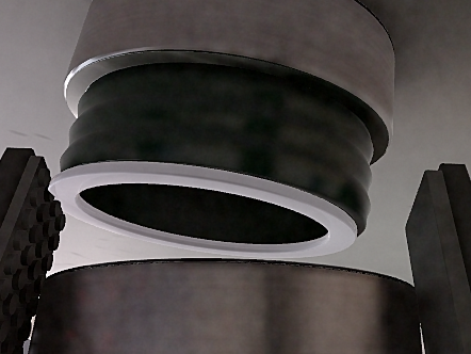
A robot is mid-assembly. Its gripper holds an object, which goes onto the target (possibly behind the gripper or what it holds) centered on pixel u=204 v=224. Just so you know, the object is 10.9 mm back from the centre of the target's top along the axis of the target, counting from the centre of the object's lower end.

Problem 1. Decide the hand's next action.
Tilt the object's tail end 6° left, pivoting on its leading end. Move the object 8 mm left and 3 mm to the near side. Then push it straight on.
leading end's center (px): (234, 292)
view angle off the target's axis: 78°
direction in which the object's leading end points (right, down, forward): [0.01, -0.86, 0.50]
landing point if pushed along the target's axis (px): (242, 233)
